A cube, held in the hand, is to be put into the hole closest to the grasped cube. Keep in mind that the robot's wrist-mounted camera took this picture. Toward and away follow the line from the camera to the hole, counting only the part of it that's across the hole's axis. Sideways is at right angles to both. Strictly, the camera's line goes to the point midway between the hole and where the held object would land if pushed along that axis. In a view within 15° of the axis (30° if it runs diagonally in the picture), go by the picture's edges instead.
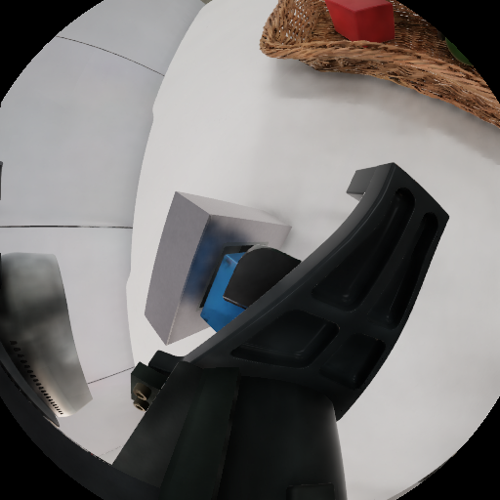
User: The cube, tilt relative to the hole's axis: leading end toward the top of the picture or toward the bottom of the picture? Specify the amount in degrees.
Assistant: 1° down

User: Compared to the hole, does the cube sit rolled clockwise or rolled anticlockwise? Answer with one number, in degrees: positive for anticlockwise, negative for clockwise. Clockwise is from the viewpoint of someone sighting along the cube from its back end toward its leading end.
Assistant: 0

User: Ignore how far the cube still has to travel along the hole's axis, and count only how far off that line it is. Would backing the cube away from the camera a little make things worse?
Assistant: No

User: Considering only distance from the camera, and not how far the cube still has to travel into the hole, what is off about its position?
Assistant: It is too close to the camera

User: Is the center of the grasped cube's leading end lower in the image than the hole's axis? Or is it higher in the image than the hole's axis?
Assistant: Lower

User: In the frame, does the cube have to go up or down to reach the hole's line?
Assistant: It has to go up in the frame.

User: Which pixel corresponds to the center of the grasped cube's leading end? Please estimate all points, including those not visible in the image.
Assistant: (234, 281)

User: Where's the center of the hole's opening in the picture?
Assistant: (234, 274)

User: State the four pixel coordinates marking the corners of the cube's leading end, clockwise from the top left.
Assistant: (223, 253), (266, 249), (241, 298), (199, 315)

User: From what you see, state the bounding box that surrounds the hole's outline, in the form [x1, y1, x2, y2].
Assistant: [199, 244, 266, 308]

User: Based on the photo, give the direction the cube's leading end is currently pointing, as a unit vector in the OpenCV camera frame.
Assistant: [-0.73, -0.51, 0.46]

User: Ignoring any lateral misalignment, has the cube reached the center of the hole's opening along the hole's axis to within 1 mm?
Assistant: No

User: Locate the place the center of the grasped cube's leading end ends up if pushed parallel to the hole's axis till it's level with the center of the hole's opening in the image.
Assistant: (229, 276)

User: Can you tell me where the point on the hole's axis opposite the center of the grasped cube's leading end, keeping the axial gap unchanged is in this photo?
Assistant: (239, 279)
